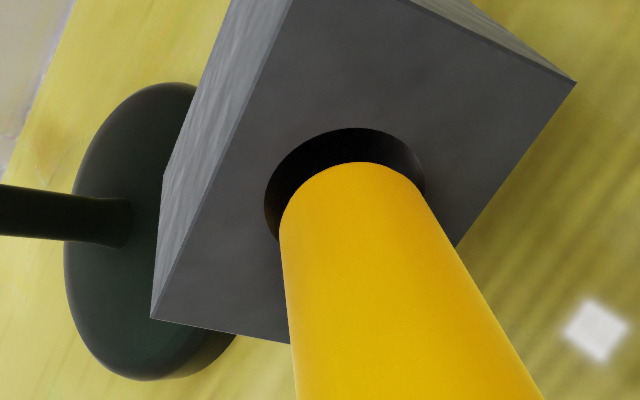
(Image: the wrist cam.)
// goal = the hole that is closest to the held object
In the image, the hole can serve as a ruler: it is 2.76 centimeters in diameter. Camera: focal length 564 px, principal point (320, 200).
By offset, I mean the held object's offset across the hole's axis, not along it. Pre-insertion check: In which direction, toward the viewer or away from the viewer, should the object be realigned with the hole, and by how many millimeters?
Toward the viewer, 2 mm
